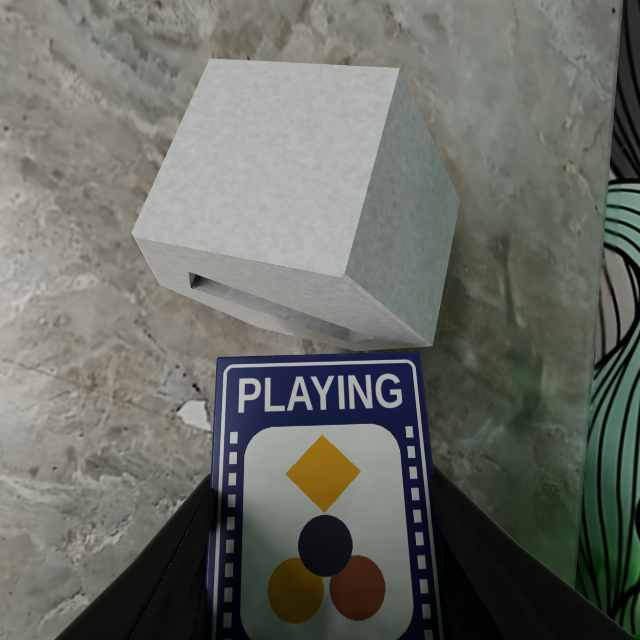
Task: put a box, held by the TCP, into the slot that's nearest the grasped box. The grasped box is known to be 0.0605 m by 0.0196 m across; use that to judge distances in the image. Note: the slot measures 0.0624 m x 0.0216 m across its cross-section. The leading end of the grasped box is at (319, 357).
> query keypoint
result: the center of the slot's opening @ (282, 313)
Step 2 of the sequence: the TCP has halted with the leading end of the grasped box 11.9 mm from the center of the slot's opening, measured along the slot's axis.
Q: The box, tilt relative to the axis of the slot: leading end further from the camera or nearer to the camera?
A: further
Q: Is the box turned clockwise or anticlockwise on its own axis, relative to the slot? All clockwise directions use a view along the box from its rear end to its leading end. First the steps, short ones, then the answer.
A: Across its leading end, its midline runs from (225, 360) to (411, 355)
Matched to the slot, that would run from (221, 355) to (397, 359)
So it's rolled about 21° anticlockwise
Final answer: anticlockwise
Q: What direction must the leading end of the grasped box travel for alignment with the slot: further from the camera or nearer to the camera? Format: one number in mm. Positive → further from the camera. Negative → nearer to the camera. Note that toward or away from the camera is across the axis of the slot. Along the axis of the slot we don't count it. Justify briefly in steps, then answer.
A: Leading end at (319, 357), slot at (282, 313)
Gap along the axis ≈ 11.9 mm
Pushed straight in, it lands at (328, 323)
Its miss has a component of 3.0 px nearer to the camera
Scale that way ≈ 0.64 px/mm
Offset = 3.0 / 0.64 = 4.7 mm
Final answer: 4.7
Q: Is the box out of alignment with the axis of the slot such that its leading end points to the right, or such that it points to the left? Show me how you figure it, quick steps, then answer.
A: Leading end at (319, 357)
50 mm back along its center line: (324, 533)
If it were straight, that would be at (273, 525)
The difference has a component of 49.7 px to the right
At about 3.47 px/mm, that's 49.7 / 3.47 = 14.3 mm
Its rear end leans asin(14.3 / 50) = 17° that way, so its leading end points to the left
Final answer: left
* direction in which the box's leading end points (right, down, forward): [-0.03, -0.97, 0.25]
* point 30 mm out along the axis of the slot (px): (255, 399)
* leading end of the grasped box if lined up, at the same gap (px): (271, 346)
